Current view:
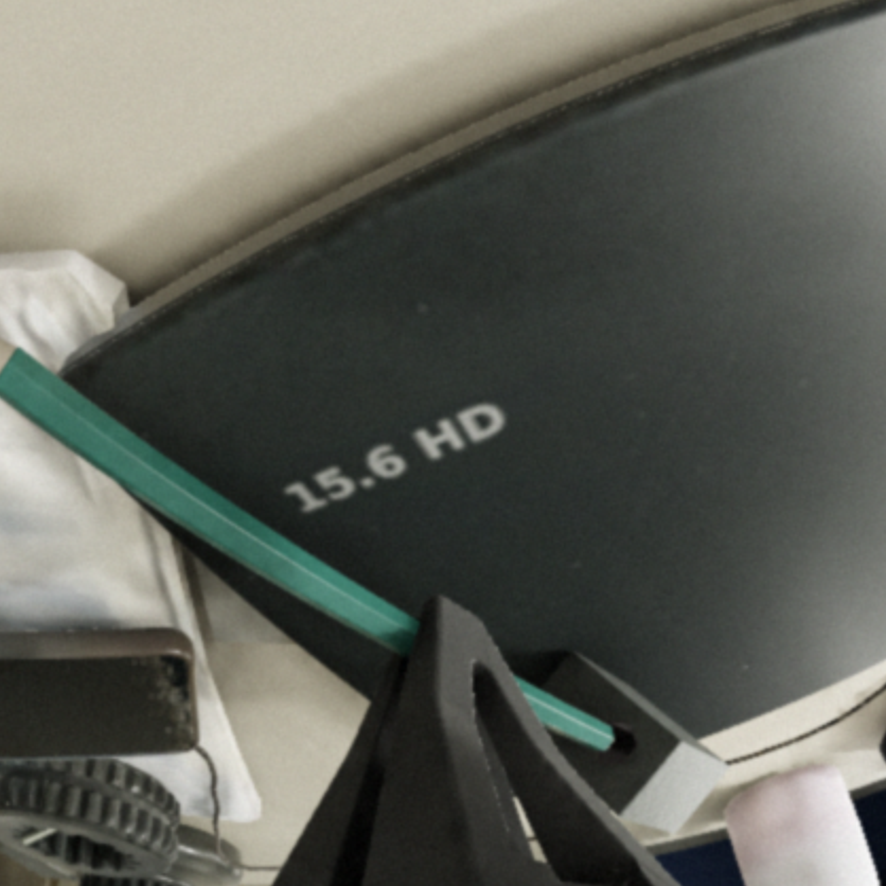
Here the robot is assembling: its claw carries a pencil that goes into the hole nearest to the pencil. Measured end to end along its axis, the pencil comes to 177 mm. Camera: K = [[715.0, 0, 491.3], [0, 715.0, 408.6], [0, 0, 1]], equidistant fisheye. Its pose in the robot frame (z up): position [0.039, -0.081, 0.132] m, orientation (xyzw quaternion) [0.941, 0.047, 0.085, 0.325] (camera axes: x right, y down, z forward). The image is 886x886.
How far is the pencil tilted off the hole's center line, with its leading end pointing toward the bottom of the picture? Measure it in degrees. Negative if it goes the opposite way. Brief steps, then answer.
Leading end at (603, 738)
50 mm back along its center line: (485, 679)
If it were straight, that would be at (485, 680)
The difference has a component of 0.7 px toward the top of the picture
At about 4.7 px/mm, that's 0.7 / 4.7 = 0.1 mm
Its tail end leans asin(0.1 / 50) = 0° that way
Answer: 0

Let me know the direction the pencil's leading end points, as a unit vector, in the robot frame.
[0.72, -0.70, 0.00]

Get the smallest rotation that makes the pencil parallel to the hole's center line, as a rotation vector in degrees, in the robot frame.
[0, 0, 0]

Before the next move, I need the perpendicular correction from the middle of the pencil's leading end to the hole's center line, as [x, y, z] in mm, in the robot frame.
[-0.7, -0.8, -1.6]

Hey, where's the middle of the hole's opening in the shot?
(615, 742)

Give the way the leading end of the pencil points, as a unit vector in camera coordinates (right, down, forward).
[0.60, 0.57, 0.56]

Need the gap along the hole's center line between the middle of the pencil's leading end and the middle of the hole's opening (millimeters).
8.9 mm

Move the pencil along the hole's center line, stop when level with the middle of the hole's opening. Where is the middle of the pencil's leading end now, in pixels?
(619, 746)

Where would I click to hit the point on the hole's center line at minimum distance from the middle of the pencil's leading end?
(598, 735)
